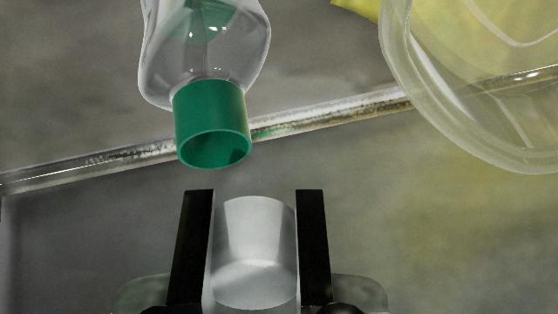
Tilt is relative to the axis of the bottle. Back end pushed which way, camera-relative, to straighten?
Away from the camera.

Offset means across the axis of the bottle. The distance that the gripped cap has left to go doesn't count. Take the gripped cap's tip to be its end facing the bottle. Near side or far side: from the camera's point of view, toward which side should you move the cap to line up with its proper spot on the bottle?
Near side

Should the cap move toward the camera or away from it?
toward

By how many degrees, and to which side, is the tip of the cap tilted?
7° to the right

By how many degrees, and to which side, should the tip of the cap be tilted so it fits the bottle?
7° to the left

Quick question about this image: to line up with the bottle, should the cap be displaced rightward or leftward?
It should be displaced leftward.
